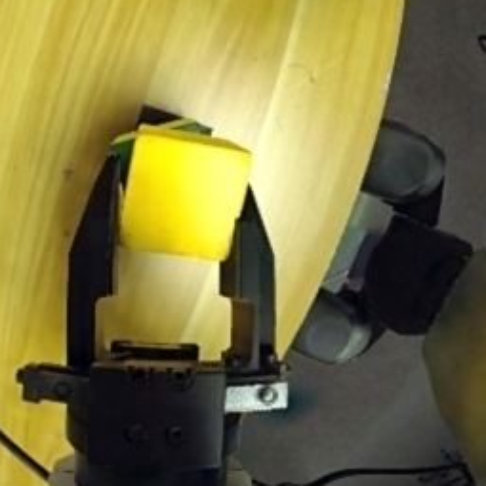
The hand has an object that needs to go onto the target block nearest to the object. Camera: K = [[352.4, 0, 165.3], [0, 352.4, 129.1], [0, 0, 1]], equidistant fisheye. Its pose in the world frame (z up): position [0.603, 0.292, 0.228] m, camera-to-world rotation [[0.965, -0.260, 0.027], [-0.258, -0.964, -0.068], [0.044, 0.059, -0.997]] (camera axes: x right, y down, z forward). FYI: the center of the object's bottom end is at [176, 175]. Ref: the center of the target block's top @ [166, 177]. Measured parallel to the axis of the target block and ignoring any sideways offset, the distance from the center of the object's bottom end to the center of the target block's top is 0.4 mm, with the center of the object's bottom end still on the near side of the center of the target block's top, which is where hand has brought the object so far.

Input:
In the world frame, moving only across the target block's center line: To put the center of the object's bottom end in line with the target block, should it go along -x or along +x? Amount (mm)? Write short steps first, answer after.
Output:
Move right ≈ -4.2 mm, along [0.97, -0.26, 0.00]
Move toward the bottom of the picture ≈ 0.6 mm, along [-0.26, -0.97, 0.00]
x: -4.2 × 0.97 + 0.6 × -0.26 = -4.2 mm
=> 4.2 mm -x
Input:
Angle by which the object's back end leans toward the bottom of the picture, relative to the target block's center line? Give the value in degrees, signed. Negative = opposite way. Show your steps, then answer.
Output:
Leading end at [176, 175]
30 mm back along its center line: [182, 193]
If it were straight, that would be at [182, 192]
The difference has a component of 1.2 px toward the bottom of the picture
At about 2.81 px/mm, that's 1.2 / 2.81 = 0.4 mm
Its back end leans asin(0.4 / 30) = 1° that way, so its leading end points toward the top of the picture
=> +1
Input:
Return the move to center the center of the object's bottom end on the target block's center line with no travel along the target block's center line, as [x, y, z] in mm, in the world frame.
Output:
[-4.2, 0.5, 0.0]
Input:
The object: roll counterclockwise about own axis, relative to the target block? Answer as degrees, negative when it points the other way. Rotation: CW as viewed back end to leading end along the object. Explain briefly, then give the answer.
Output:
Across its leading end, its midline runs from [132, 167] to [218, 183]
Matched to the target block, that would run from [133, 187] to [218, 164]
So it's rolled about 26° clockwise
=> -26
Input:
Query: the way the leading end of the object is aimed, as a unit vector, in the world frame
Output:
[0.01, 0.01, -1.00]
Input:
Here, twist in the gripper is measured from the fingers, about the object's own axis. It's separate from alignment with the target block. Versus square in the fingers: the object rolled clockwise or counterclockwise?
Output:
clockwise
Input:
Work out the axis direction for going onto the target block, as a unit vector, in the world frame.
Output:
[0.00, 0.00, -1.00]
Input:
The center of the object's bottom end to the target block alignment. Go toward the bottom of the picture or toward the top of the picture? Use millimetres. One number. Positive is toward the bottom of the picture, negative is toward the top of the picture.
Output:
+0.6
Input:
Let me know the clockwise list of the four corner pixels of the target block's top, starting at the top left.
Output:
[109, 144], [199, 120], [221, 207], [134, 230]
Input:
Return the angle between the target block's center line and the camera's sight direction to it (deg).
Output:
11
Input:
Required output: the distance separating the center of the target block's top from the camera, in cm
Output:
15.1 cm
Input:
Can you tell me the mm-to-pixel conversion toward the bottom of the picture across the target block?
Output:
2.3
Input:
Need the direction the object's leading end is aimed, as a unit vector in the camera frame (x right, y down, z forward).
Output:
[-0.04, -0.07, 1.00]
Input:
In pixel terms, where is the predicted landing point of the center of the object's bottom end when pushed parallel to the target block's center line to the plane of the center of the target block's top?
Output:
[176, 175]
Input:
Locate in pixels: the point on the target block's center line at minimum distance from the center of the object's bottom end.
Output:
[166, 177]
